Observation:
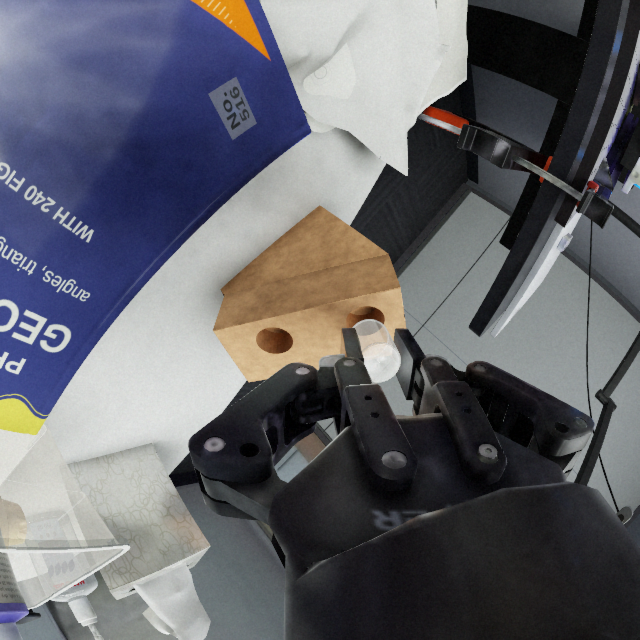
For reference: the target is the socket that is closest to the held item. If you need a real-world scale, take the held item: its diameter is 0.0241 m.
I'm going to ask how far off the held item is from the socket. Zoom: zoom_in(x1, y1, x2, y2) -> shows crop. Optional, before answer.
zoom_in(250, 220, 420, 390)
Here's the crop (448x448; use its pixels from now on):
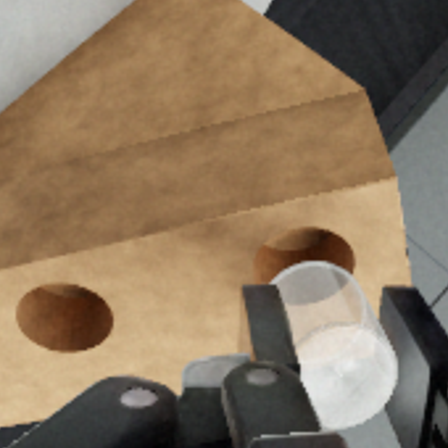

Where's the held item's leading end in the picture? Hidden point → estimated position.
(312, 313)

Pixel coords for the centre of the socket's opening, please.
(303, 267)

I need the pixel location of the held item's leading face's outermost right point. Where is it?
(365, 302)

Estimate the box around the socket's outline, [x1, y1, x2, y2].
[251, 227, 354, 305]

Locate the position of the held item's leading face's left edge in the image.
(259, 324)

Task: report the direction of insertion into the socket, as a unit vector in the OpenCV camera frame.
[-0.01, -0.66, 0.75]

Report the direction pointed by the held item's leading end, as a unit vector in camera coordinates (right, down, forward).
[-0.01, -0.29, 0.96]

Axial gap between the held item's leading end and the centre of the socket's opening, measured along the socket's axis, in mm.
17 mm

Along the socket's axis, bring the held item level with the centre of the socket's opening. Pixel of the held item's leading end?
(303, 260)

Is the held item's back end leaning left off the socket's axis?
no

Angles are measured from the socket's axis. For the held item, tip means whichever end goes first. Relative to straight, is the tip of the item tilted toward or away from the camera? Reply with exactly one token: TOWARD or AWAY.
AWAY

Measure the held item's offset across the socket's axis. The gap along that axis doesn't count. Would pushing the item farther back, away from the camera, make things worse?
No

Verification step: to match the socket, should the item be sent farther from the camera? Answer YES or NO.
YES

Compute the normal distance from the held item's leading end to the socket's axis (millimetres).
2 mm
